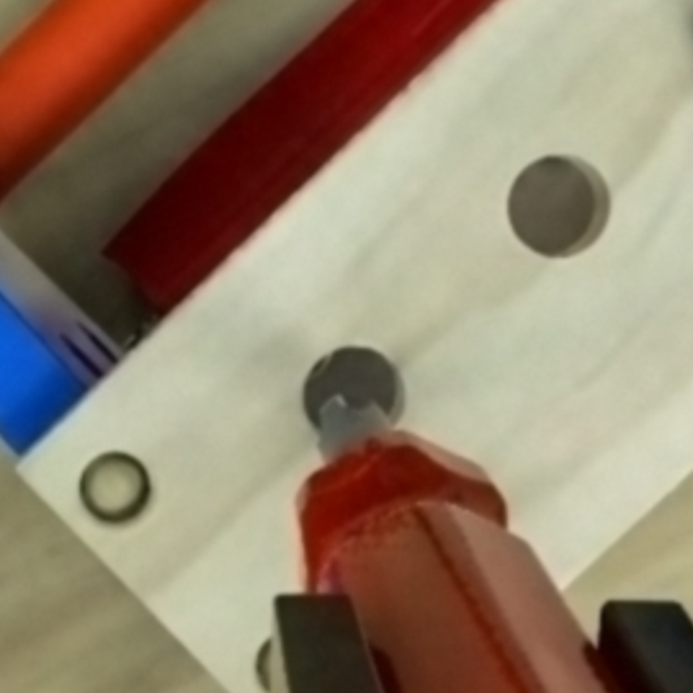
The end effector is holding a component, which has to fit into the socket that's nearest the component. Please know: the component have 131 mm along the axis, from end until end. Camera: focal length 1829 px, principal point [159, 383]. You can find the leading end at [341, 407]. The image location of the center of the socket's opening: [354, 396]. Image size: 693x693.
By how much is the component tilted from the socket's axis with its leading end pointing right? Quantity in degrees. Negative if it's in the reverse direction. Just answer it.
-1

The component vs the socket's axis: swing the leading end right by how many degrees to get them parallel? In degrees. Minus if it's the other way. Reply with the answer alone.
+1

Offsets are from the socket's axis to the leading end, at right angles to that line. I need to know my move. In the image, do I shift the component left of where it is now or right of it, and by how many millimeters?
Right of it, 2.2 mm

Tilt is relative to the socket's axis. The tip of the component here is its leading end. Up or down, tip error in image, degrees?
Up 9°
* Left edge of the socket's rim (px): [303, 396]
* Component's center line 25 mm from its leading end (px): [363, 460]
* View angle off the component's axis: 17 deg
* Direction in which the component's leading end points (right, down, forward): [-0.02, -0.26, 0.96]
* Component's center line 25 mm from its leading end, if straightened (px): [360, 431]
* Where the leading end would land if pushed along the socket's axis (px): [339, 405]
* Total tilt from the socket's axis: 9 deg
